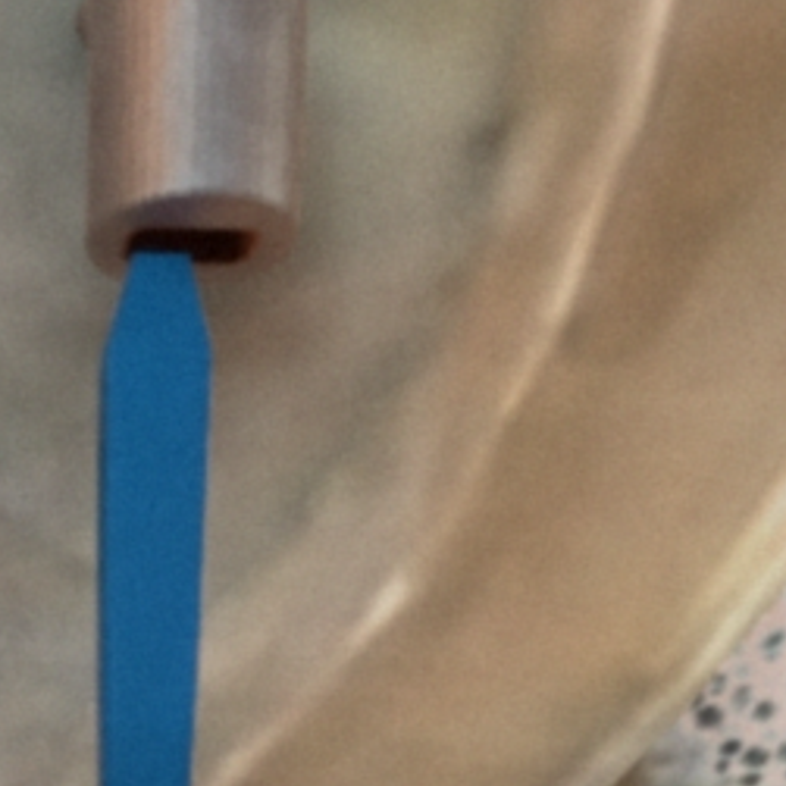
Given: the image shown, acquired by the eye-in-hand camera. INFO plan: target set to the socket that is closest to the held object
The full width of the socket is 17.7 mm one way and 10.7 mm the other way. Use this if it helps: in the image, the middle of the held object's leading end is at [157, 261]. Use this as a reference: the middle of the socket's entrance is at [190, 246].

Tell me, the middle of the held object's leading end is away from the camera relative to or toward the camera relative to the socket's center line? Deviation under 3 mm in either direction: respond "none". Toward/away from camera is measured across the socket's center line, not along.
none
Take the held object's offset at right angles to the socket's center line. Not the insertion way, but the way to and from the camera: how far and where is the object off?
2.2 mm too close to the camera
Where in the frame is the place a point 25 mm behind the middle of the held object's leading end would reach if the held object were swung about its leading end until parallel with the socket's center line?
[152, 447]
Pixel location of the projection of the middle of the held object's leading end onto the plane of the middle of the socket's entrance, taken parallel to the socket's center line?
[158, 241]
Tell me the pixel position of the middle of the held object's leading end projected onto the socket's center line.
[189, 266]
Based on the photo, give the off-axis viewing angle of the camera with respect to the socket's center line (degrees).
67
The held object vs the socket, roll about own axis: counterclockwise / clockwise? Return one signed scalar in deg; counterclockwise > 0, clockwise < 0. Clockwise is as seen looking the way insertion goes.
-1
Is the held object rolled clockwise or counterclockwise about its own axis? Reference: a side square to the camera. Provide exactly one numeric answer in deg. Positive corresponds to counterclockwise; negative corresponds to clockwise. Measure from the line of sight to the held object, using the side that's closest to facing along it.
-10
